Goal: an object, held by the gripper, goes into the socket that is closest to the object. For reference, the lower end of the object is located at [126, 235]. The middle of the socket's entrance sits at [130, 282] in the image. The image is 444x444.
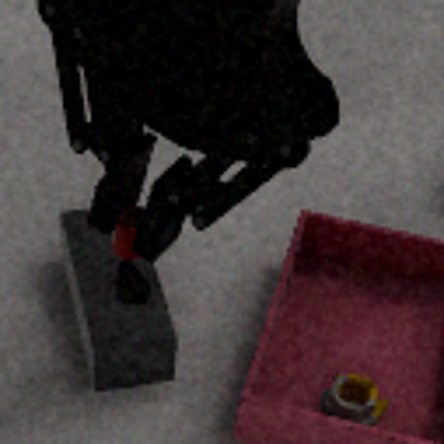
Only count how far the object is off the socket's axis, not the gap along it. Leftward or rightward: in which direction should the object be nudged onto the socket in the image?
Rightward
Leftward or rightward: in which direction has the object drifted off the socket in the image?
Leftward
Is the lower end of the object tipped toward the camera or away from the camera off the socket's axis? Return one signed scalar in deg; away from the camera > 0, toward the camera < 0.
6
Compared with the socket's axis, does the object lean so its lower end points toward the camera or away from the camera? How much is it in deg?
6 degrees away
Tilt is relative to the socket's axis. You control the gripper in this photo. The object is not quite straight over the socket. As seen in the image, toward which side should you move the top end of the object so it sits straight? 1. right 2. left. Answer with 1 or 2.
2
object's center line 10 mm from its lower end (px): [130, 216]
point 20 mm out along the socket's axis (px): [131, 242]
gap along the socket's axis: 25 mm
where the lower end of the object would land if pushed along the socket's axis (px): [124, 286]
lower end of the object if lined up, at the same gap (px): [132, 230]
